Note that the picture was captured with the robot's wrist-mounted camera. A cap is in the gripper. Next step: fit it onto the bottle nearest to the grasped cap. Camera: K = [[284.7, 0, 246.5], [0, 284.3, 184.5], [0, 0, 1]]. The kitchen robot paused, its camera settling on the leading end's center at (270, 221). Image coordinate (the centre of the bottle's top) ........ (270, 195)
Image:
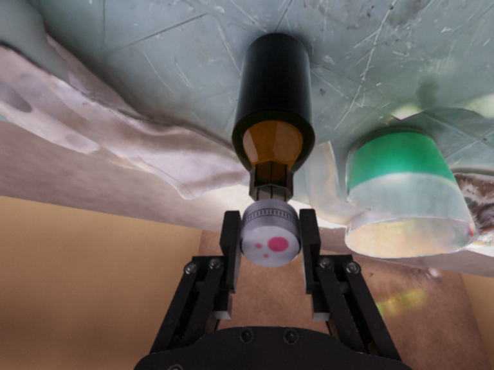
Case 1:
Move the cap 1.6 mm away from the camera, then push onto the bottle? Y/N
No. That move goes the wrong way. Swing the cap's rear end 24° away from the camera, pivoting on its leading end. Shift the cap 1.6 mm toward the camera. Then guide it straight on.

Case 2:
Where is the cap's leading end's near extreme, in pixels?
(270, 198)

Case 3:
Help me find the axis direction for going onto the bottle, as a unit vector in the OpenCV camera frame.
[0.08, -0.84, 0.53]

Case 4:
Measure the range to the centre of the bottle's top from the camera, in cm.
15.3 cm

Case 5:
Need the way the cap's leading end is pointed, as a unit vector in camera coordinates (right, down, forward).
[0.07, -0.55, 0.83]

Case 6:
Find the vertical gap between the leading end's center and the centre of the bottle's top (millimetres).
14.2

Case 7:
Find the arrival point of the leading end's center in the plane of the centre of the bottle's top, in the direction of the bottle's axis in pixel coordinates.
(271, 197)

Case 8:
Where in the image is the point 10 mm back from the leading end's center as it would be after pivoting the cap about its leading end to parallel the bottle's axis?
(269, 239)
